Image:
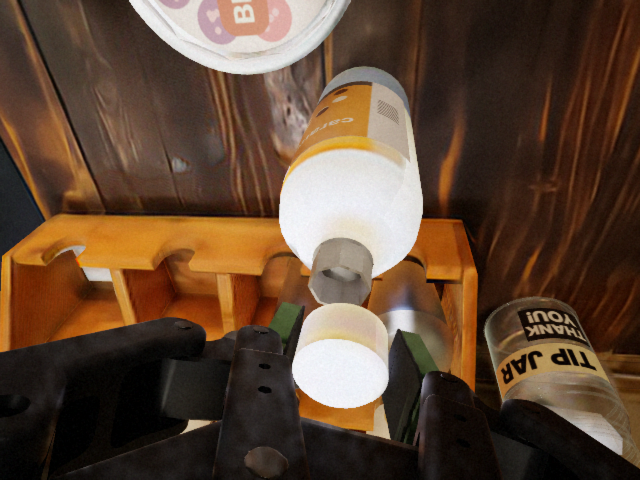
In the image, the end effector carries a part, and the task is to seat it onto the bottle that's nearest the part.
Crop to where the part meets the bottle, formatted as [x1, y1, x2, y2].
[240, 190, 430, 380]
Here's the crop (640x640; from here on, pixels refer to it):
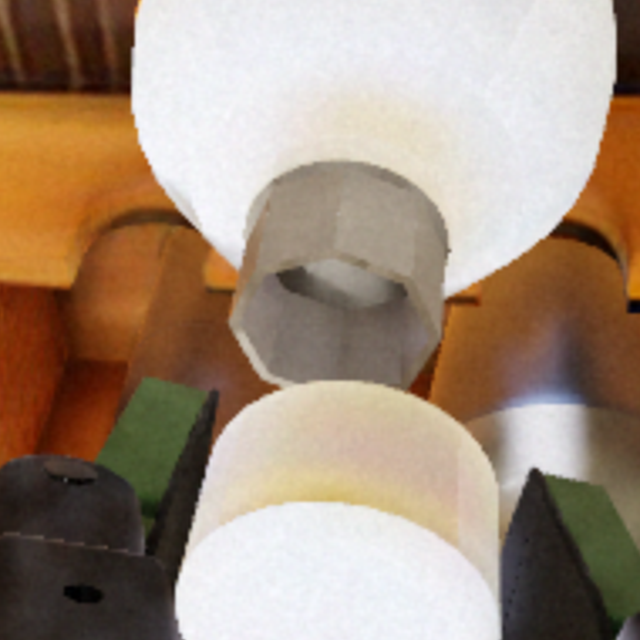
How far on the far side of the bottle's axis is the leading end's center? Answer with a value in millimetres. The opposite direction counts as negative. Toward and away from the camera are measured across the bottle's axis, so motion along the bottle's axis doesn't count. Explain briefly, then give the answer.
Leading end at [350, 494], bottle at [334, 330]
Gap along the axis ≈ 25.9 mm
Pushed straight on, it lands at [367, 336]
Its miss has a component of 1.0 px away from the camera
Scale that way ≈ 5.62 px/mm
Offset = 1.0 / 5.62 = 0.2 mm
=> +0.2
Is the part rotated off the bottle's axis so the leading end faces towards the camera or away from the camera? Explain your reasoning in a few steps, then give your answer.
If it were straight, the part would be seen about 51° from end-on
It's seen about 44° from end-on
Its back end leans 51 - 44 = 7° towards the camera, so its leading end points away from the camera
=> Away
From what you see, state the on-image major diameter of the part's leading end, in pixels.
292 px
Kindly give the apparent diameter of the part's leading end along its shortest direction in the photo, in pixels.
214 px
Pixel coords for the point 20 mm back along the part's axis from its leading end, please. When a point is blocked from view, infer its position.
[333, 635]
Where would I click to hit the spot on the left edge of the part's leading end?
[207, 473]
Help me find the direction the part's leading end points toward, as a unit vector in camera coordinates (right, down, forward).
[0.14, -0.49, 0.86]
